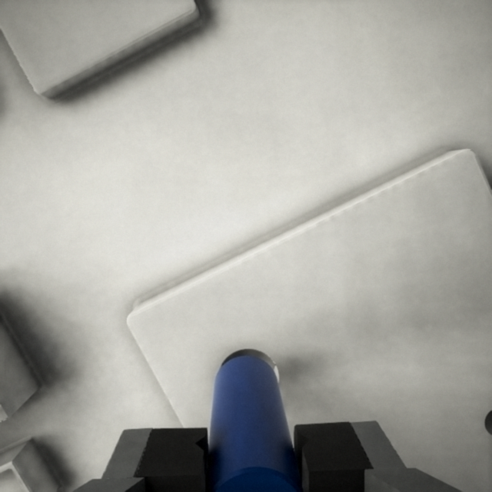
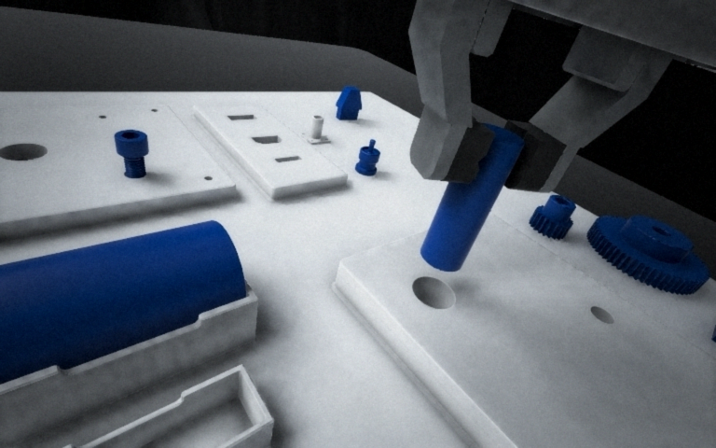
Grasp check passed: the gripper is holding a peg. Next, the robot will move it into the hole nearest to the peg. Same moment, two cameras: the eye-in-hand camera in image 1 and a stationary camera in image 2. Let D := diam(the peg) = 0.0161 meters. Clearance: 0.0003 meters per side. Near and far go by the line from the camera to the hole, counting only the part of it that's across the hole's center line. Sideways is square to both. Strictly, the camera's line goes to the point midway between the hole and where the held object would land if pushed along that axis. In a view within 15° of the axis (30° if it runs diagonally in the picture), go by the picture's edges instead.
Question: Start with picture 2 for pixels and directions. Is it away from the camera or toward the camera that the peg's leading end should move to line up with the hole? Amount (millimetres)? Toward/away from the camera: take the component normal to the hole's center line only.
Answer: Toward, 2.7 mm

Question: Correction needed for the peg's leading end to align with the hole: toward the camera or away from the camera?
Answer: Toward

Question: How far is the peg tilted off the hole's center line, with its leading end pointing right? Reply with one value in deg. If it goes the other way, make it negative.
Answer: -1

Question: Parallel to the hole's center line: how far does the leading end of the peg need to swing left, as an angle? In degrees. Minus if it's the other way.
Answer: -1

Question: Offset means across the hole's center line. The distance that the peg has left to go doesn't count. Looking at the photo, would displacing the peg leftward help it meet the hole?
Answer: No

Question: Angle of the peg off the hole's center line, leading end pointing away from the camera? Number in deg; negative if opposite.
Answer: -2

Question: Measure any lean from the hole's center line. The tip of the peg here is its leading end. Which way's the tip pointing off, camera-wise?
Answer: Toward the camera.
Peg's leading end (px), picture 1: [246, 385]
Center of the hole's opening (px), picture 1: [248, 378]
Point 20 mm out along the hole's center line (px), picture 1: [248, 412]
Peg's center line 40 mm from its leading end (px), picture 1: [252, 482]
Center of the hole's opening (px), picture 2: [434, 291]
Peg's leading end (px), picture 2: [440, 258]
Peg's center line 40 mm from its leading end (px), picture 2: [486, 159]
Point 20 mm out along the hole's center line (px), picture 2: [452, 251]
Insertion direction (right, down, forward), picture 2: [-0.21, 0.81, 0.55]
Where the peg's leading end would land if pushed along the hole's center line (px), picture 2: [428, 284]
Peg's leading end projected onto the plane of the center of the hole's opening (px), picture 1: [246, 364]

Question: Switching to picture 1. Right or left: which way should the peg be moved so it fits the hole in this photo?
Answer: right

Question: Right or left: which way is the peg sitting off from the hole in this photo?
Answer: left
